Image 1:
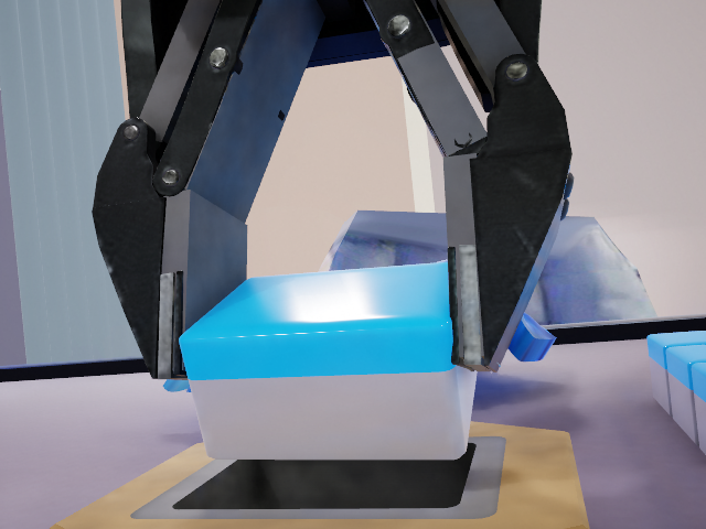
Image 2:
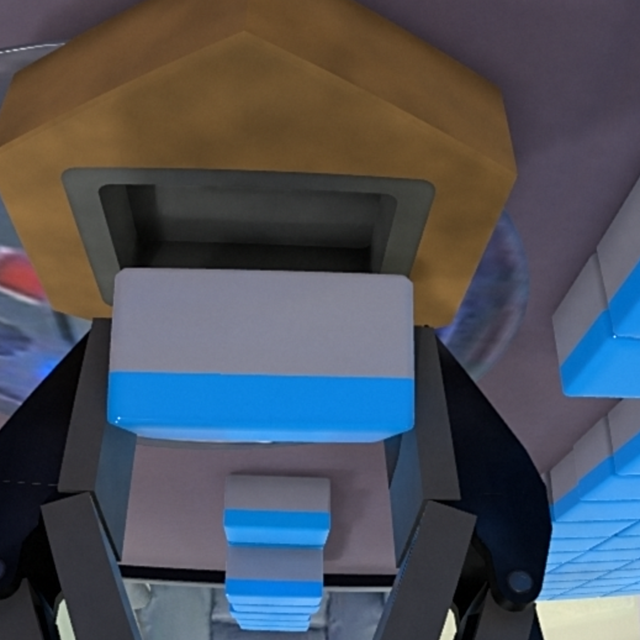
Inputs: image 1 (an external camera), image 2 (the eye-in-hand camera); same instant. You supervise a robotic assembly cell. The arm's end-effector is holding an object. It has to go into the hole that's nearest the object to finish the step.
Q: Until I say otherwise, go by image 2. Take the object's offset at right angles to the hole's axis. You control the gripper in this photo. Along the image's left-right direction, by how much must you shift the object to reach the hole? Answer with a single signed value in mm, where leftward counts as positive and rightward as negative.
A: +3.7 mm
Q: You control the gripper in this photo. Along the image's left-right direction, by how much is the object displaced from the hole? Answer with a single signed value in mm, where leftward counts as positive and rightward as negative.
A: -3.7 mm
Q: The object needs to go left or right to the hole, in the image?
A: Left
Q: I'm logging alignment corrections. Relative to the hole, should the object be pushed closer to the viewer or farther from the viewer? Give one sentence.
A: It should be pushed farther from the viewer.
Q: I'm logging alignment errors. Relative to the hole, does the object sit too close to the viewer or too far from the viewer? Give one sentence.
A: It sits too close to the viewer.
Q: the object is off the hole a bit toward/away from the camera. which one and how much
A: toward, 2.5 mm
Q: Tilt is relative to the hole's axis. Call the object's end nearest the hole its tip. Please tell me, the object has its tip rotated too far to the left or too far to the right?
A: Too far to the left.
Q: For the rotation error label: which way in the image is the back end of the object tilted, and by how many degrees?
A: Right, 2°
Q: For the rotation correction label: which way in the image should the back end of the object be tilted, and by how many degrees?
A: Left, 2°
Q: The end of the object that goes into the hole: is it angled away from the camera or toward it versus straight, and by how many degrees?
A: Toward the camera, 17°
